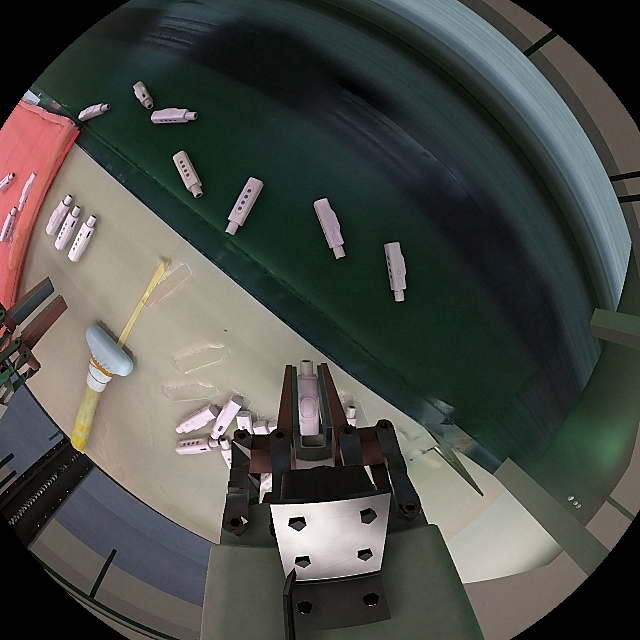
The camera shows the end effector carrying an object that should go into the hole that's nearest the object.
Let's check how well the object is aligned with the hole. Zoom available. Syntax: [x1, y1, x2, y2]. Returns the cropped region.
[260, 360, 370, 470]
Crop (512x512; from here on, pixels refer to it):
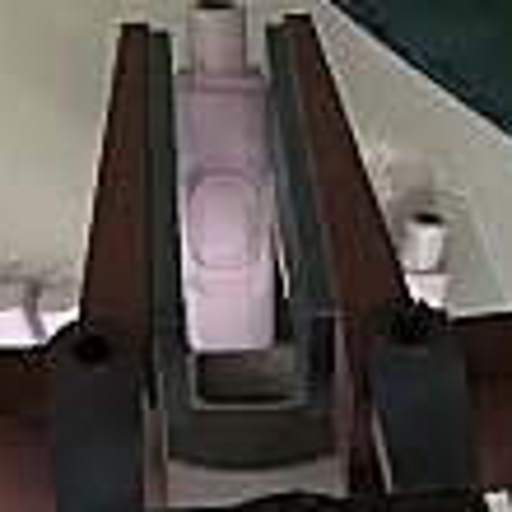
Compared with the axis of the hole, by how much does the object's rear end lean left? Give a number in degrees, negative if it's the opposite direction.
1
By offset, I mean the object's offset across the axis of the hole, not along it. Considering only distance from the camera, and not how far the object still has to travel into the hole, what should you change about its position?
Move it closer to the camera
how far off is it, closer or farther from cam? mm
farther, 5.6 mm
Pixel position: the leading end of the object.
(231, 333)
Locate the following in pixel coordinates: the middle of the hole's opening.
(246, 375)
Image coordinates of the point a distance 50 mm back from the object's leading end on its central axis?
(217, 48)
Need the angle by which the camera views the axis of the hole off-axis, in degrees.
54 degrees
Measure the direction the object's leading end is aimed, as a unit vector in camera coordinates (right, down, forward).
[0.03, 0.99, 0.12]
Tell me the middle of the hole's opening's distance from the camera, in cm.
19.9 cm
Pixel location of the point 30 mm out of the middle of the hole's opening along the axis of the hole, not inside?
(242, 216)
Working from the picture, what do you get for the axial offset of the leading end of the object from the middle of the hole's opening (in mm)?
4.7 mm
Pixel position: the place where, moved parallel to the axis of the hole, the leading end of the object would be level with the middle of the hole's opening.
(232, 356)
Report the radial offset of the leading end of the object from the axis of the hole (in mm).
6.0 mm
